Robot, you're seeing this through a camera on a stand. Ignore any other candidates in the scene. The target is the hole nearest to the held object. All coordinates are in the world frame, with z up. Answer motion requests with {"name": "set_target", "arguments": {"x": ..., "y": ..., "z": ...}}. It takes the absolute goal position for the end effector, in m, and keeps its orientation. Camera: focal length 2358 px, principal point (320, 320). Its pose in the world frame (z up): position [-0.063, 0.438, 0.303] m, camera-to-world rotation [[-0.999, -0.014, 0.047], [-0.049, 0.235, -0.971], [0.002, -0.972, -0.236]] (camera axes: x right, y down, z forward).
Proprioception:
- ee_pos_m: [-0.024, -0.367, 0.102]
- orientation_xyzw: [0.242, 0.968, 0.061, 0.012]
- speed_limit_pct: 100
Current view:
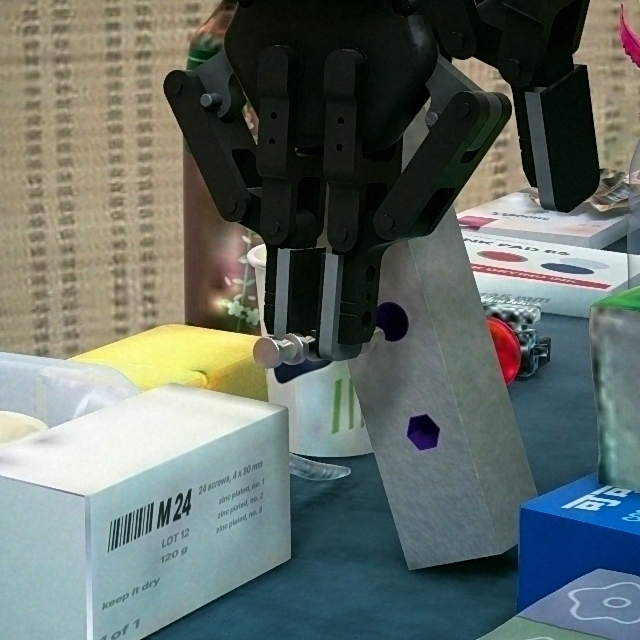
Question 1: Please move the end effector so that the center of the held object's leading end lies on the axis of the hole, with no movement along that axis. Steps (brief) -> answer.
Now at [-0.024, -0.367, 0.102]
Move by [-0.001, 0.000, 0.004]
x: -0.024 - 0.001 = -0.025
y: -0.367 + 0.000 = -0.367
z: 0.102 + 0.004 = 0.106
Answer: {"name": "set_target", "arguments": {"x": -0.025, "y": -0.367, "z": 0.106}}

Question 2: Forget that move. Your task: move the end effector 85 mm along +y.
{"name": "set_target", "arguments": {"x": -0.024, "y": -0.282, "z": 0.102}}
